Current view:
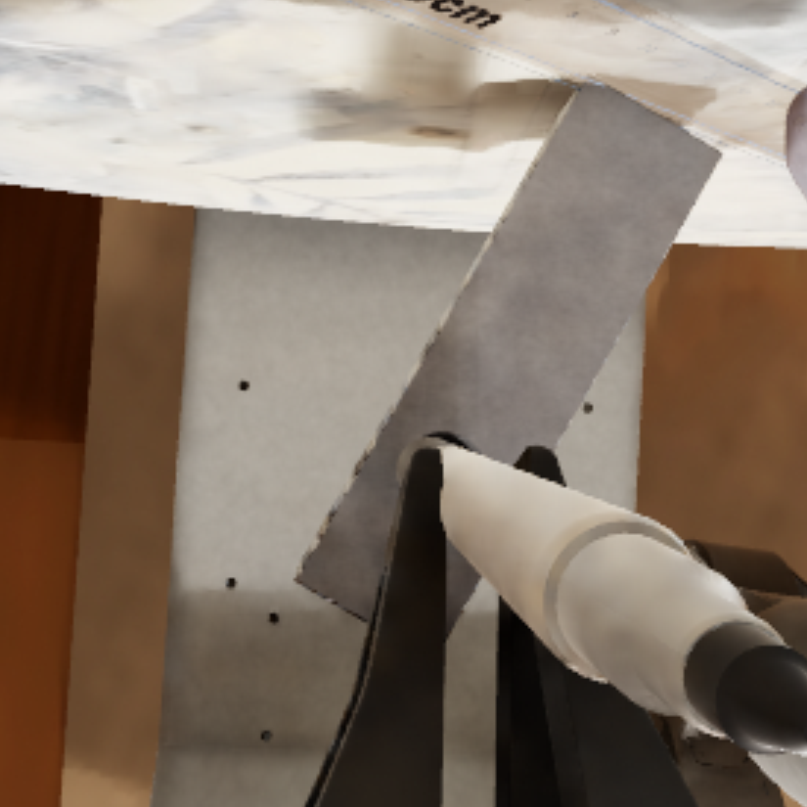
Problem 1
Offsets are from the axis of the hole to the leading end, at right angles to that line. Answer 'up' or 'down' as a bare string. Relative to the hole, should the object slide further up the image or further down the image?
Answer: down

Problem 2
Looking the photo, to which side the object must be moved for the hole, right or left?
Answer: Right

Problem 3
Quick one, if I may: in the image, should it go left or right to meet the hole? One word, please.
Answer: right

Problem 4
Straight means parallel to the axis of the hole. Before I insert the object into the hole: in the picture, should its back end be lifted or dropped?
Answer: Lifted
